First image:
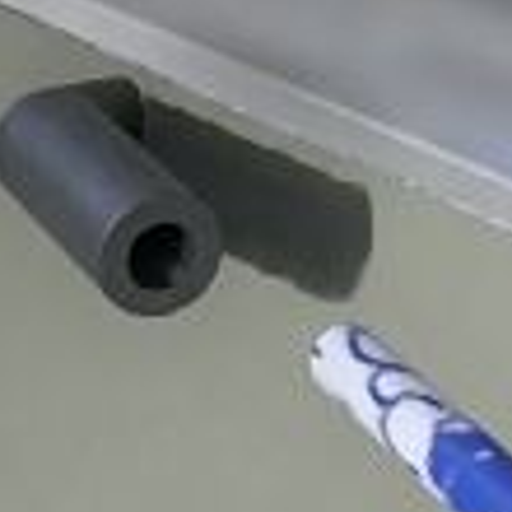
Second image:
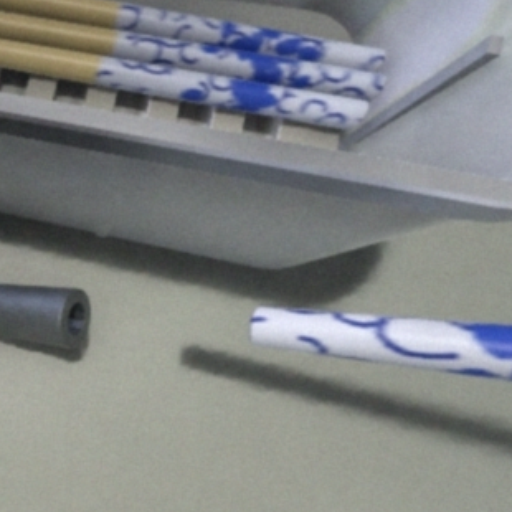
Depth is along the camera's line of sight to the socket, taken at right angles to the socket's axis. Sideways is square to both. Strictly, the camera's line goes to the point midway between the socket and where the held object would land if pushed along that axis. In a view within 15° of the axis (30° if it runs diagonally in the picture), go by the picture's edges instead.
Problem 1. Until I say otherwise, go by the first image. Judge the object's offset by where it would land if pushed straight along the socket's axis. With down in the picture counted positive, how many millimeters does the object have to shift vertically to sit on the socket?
5 mm
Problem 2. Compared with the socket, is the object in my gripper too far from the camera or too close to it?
It's too far from the camera.
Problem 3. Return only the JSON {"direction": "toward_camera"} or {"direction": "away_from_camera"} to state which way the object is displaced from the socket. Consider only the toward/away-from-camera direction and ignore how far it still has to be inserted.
{"direction": "away_from_camera"}
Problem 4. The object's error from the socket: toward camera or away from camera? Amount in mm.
Away from camera, 2 mm.
